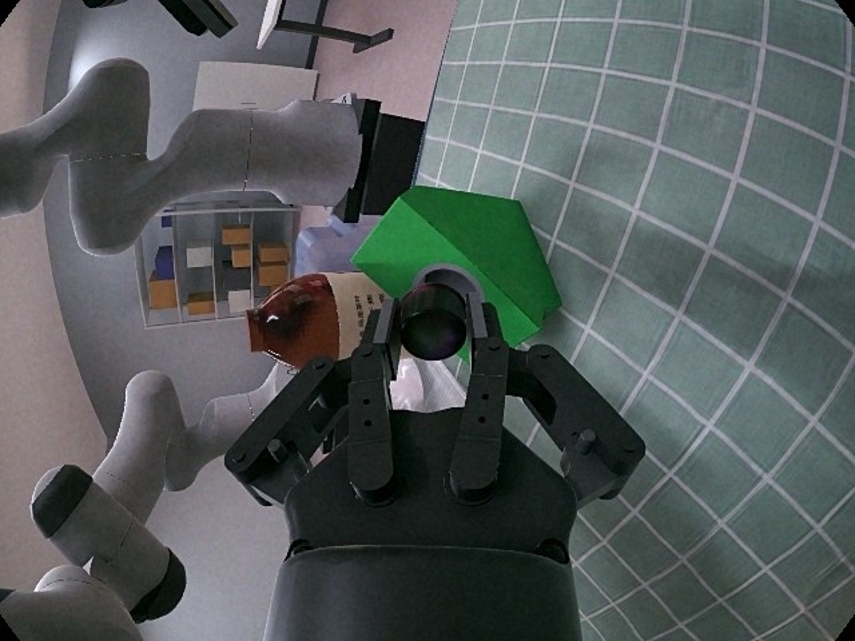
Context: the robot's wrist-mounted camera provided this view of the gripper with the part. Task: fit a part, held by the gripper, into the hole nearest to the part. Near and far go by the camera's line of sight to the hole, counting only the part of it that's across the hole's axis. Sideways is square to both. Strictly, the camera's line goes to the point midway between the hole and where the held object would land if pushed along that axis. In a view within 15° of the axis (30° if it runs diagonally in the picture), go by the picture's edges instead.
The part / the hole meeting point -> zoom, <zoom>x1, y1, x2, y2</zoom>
<zoom>350, 220, 510, 380</zoom>
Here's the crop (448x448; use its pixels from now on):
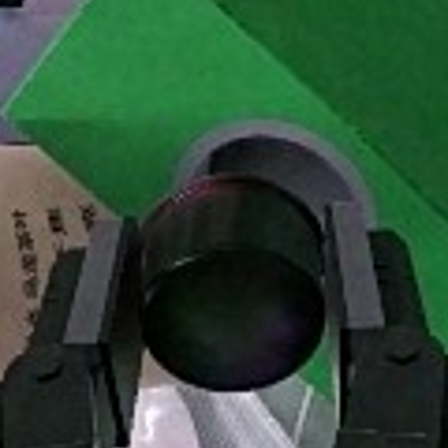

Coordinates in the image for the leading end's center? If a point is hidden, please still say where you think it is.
[231, 253]

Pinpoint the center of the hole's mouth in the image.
[271, 215]

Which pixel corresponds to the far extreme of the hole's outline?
[237, 276]

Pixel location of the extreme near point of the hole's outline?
[309, 149]

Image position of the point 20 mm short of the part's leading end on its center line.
[232, 325]

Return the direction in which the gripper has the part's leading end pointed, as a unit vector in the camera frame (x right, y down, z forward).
[0.01, -0.59, 0.80]

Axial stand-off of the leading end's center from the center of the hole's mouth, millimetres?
24.1 mm

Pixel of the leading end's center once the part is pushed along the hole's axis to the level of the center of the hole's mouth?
[269, 187]

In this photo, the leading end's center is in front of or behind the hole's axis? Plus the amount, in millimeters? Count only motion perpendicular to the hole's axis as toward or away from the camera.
in front, 5.6 mm

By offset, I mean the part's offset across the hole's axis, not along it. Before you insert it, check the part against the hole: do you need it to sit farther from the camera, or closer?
Farther

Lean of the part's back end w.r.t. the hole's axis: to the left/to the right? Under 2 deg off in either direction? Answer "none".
right

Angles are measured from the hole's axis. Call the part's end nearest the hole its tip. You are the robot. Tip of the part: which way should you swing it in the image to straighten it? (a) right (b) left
a

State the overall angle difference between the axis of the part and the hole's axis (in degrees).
18 deg
